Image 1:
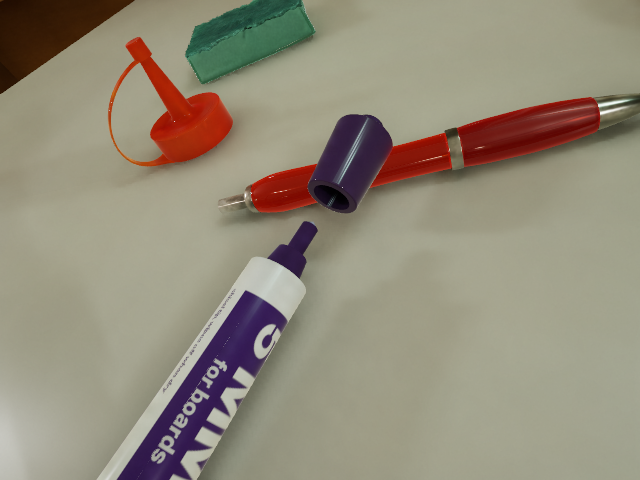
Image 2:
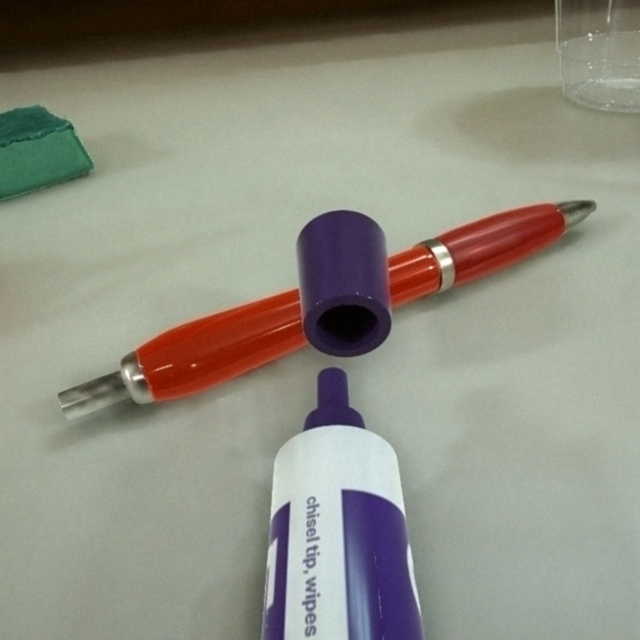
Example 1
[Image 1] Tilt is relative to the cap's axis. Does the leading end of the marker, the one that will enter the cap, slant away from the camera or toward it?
away

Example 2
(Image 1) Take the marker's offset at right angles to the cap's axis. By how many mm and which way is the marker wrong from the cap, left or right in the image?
1.3 mm left

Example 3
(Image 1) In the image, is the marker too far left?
Yes

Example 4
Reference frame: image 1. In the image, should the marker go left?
No

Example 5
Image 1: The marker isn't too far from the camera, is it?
Yes, it is.

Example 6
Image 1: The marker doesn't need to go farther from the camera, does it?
No, it doesn't.

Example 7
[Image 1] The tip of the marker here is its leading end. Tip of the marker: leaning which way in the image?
Right

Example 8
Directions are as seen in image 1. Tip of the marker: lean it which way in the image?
Left

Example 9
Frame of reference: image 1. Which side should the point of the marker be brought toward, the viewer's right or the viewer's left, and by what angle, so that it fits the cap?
The viewer's left, 3.6°
